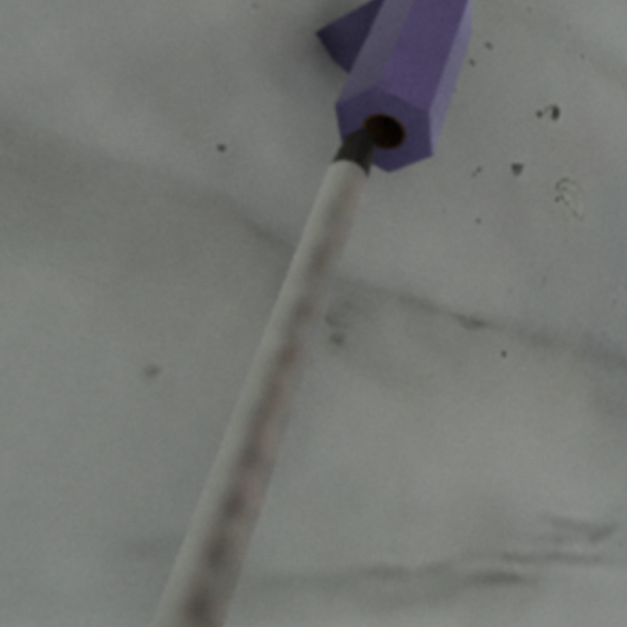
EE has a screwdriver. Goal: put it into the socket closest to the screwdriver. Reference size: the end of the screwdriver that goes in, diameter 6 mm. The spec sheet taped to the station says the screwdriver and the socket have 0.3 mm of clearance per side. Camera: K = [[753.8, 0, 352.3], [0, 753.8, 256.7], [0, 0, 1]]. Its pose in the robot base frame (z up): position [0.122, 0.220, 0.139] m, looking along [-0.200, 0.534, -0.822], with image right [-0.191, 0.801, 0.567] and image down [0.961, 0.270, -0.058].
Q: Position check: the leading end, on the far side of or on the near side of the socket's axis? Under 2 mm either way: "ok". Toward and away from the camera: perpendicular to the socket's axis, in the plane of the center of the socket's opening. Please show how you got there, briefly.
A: Leading end at x=363, y=130, socket at x=383, y=131
Gap along the axis ≈ 4.5 mm
Pushed straight in, it lands at x=371, y=112
Its miss has a component of 13.4 px to the near side
Scale that way ≈ 4.73 px/mm
Offset = 13.4 / 4.73 = 2.8 mm
Answer: Near side
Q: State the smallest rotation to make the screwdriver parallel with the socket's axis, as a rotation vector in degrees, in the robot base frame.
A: [2, 6, 1]
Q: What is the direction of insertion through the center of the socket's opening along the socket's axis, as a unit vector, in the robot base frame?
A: [-0.88, 0.35, -0.31]
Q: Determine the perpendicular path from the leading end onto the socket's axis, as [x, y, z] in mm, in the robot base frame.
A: [1.8, 3.7, -0.9]
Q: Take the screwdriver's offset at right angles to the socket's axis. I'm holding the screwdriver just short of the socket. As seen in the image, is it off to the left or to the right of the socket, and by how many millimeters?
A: To the left, 3.0 mm
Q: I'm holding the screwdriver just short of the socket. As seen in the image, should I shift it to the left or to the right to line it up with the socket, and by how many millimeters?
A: To the right, 3.0 mm
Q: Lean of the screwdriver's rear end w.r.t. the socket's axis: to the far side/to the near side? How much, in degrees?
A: Near side, 6°
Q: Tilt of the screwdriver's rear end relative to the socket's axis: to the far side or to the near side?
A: Near side
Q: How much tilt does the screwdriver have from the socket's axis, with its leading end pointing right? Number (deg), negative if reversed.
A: -2
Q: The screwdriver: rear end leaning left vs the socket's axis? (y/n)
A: No
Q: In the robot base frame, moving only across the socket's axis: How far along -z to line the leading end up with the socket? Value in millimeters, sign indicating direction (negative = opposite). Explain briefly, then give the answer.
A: Move right ≈ 3.0 mm, along [0.18, 0.86, 0.47]
Move to the far side ≈ 2.8 mm, along [0.44, 0.36, -0.82]
z: 3.0 × 0.47 + 2.8 × -0.82 = -0.9 mm
Answer: 0.9
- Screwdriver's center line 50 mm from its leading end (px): x=272, y=388
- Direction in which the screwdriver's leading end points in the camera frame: [0.21, -0.68, 0.70]
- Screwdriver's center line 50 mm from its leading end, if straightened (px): x=247, y=404
